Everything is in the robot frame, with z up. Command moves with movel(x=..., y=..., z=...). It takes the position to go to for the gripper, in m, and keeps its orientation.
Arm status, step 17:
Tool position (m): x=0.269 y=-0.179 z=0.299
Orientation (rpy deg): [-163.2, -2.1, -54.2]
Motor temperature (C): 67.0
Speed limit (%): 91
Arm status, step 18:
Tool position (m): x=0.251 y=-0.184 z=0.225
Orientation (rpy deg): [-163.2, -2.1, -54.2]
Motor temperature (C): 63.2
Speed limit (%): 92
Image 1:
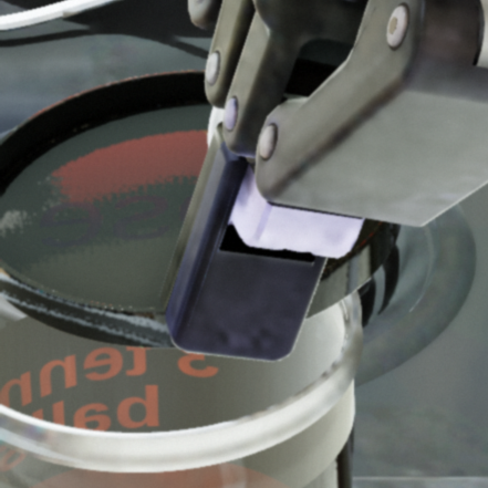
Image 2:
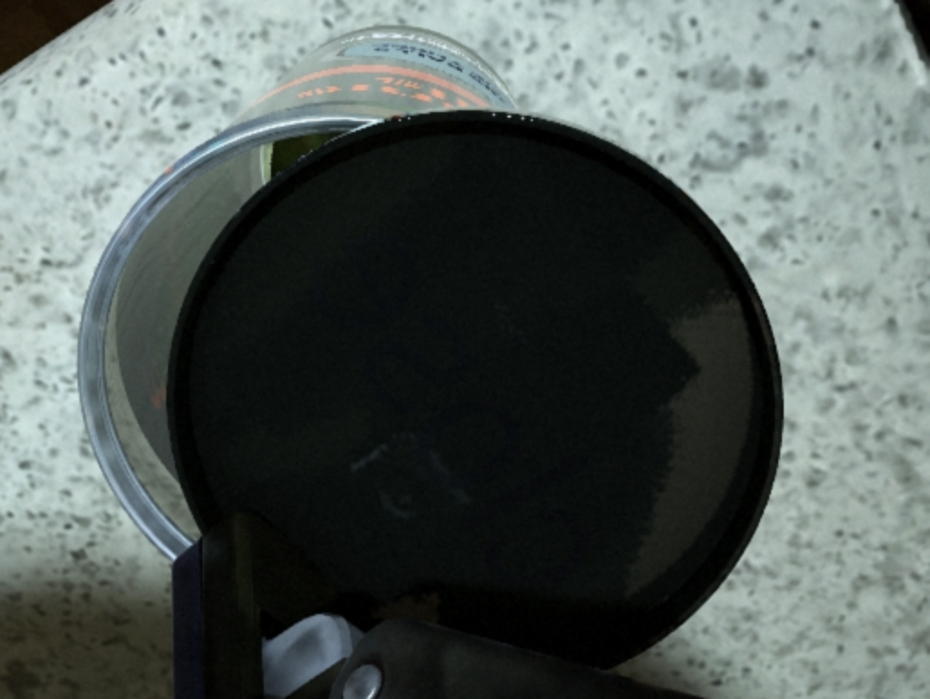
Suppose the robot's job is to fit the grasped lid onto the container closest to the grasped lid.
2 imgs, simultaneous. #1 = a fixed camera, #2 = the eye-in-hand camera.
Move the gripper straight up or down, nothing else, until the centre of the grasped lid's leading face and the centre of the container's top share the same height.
movel(x=0.251, y=-0.184, z=0.216)
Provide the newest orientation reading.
[-163.2, -2.1, -54.2]
